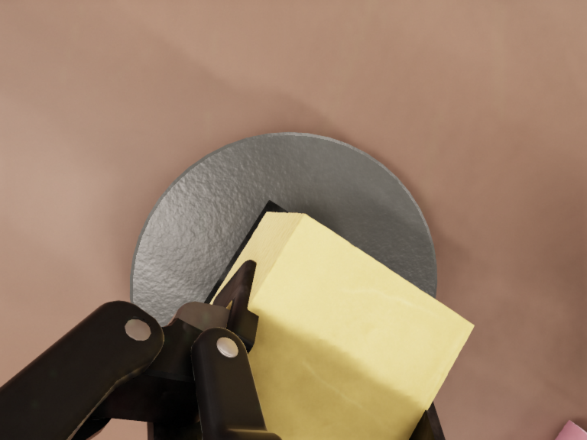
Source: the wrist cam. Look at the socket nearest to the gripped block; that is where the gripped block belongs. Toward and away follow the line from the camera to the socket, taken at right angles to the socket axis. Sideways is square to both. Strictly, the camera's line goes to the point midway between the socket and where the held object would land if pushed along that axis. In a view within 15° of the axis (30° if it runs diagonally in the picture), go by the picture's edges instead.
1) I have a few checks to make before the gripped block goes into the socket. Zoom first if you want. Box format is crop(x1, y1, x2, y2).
crop(110, 110, 440, 440)
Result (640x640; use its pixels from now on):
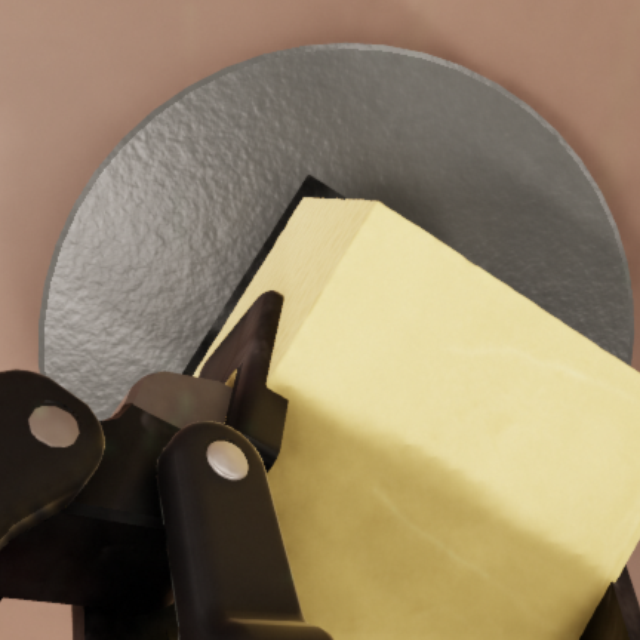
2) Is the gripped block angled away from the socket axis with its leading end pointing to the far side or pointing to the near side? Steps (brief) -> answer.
Leading end at (351, 394)
50 mm back along its center line: (427, 473)
If it were straight, that would be at (392, 509)
The difference has a component of 17.7 px to the near side
At about 6.12 px/mm, that's 17.7 / 6.12 = 2.9 mm
Its back end leans asin(2.9 / 50) = 3° that way, so its leading end points to the far side
Answer: far side
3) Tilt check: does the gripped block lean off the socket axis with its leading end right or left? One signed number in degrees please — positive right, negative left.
-8
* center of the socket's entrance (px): (350, 348)
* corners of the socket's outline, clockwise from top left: (308, 173), (521, 308), (388, 511), (170, 390)
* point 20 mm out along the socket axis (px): (360, 374)
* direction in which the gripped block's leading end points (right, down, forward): [-0.24, -0.02, 0.97]
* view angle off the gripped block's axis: 19°
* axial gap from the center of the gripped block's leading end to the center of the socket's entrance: 31.1 mm
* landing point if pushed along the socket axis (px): (336, 351)
